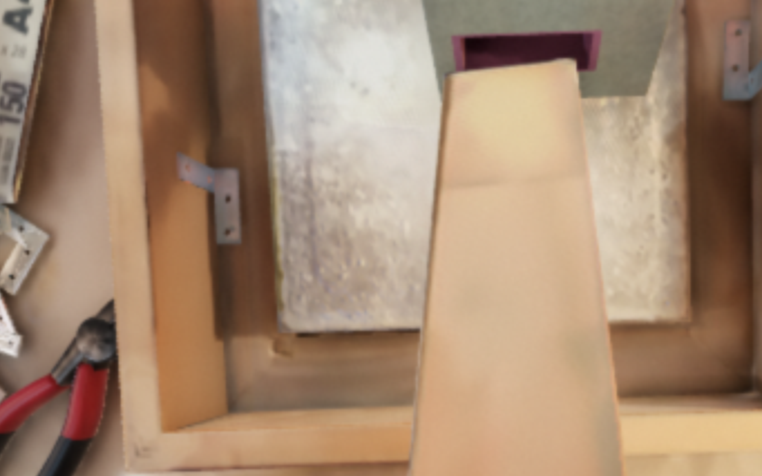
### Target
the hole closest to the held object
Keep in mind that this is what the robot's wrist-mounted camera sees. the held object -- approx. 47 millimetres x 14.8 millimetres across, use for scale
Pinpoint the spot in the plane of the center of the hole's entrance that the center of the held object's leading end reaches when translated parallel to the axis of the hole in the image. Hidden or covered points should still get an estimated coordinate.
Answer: (510, 58)

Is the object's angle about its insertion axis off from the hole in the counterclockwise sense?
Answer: Yes.

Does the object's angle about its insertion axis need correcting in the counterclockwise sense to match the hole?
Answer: No.

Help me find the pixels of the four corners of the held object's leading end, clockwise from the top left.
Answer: (443, 71), (575, 56), (575, 96), (452, 109)

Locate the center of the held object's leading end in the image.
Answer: (511, 84)

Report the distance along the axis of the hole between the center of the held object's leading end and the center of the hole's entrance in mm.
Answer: 12 mm

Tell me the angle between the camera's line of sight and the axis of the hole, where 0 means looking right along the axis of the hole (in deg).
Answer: 42

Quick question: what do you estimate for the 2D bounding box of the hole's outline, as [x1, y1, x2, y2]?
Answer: [459, 32, 593, 73]

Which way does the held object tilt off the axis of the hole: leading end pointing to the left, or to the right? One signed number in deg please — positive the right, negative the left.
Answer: 0

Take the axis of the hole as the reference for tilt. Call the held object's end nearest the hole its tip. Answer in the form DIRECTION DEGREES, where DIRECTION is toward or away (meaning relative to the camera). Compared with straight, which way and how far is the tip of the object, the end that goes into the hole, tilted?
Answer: away 15

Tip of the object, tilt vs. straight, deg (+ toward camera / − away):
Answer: -15°

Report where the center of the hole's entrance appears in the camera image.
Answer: (526, 53)

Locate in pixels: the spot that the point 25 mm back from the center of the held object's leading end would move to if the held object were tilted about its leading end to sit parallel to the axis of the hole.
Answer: (513, 140)
